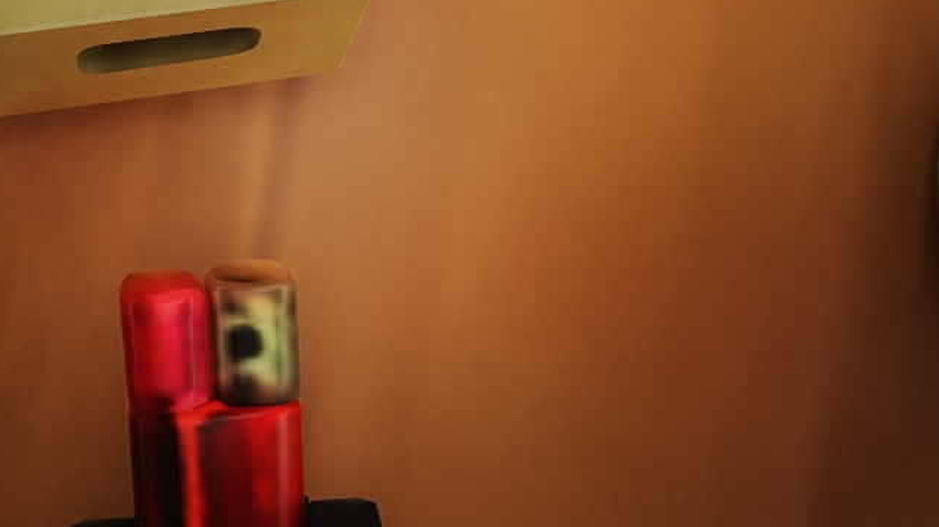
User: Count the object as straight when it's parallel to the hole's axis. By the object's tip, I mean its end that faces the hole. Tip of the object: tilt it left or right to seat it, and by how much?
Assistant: Left by 5.5°
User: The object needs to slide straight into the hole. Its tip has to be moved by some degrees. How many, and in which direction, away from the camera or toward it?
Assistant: 25.6 degrees, away from the camera.
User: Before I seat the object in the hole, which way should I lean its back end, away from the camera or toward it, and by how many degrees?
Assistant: Toward the camera, by 25.6 degrees.
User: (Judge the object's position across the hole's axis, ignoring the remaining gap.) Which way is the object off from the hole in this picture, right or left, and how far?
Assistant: Right, 0.6 mm
